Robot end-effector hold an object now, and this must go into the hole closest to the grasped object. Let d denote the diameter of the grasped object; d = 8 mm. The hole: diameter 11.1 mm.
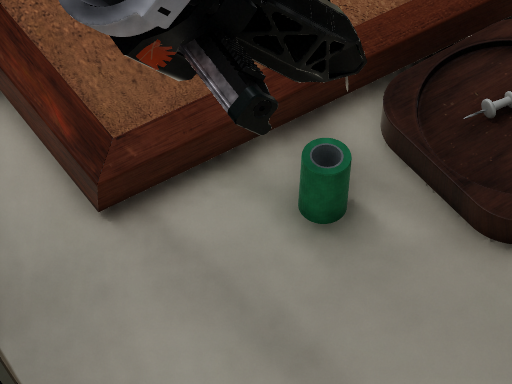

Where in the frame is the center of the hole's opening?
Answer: (326, 155)
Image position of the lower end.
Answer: (347, 91)
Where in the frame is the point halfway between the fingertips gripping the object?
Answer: (353, 57)
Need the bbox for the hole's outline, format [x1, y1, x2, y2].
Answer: [311, 144, 341, 166]
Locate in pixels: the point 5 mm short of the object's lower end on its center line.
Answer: (346, 81)
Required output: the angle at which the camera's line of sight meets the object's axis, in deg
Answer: 45
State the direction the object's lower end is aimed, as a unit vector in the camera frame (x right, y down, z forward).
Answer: [0.08, 0.67, 0.73]
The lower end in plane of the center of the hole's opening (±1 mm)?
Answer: no
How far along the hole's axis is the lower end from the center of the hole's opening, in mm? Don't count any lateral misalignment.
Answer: 29.2 mm
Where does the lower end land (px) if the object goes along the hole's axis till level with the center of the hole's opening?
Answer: (342, 146)
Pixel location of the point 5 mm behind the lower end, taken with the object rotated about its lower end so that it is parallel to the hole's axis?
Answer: (348, 81)
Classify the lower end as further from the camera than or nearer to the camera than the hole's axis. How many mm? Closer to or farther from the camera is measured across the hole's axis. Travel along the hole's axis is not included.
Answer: 5.6 mm further
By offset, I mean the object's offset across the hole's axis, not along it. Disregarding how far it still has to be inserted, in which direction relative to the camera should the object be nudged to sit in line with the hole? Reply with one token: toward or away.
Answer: toward
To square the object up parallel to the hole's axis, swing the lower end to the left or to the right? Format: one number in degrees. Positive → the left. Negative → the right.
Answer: 6
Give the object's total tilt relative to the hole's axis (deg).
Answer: 6
